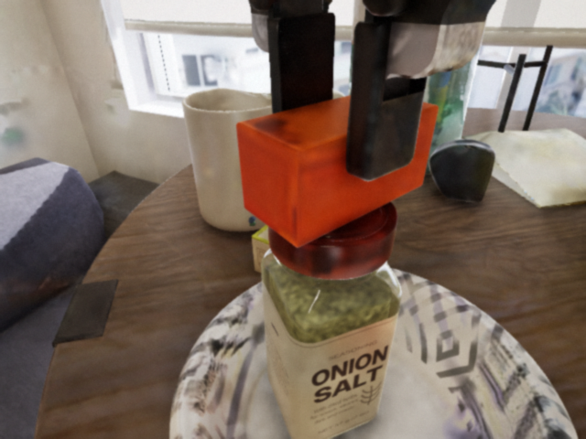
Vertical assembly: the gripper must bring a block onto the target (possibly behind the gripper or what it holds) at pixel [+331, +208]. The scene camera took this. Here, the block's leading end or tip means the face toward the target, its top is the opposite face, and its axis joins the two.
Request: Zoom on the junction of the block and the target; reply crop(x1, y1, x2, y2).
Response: crop(200, 60, 500, 360)
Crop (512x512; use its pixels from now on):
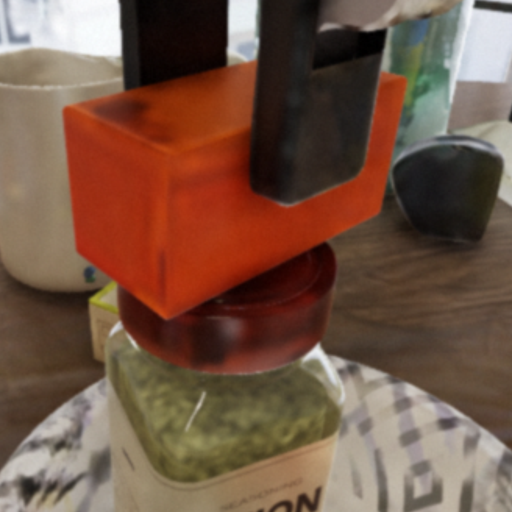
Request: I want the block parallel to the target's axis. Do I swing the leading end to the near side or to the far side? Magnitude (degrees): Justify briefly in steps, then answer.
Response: Leading end at [235, 233]
20 mm back along its center line: [241, 139]
If it were straight, that would be at [241, 139]
The difference has a component of 0.4 px to the near side
At about 1.92 px/mm, that's 0.4 / 1.92 = 0.2 mm
Its top leans asin(0.2 / 20) = 1° that way, so its leading end points to the far side
=> 1° to the near side
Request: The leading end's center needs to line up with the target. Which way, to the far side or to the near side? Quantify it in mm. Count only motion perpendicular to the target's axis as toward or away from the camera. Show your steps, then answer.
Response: Leading end at [235, 233], target at [224, 252]
Gap along the axis ≈ 1.3 mm
Pushed straight on, it lands at [234, 238]
Its miss has a component of 14.1 px to the far side
Scale that way ≈ 2.5 px/mm
Offset = 14.1 / 2.5 = 5.6 mm
=> 5.6 mm to the near side
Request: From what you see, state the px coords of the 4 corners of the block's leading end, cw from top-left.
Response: [74, 253], [281, 172], [381, 214], [166, 323]
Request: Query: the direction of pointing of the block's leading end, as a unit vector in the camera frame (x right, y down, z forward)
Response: [0.01, 0.84, 0.55]
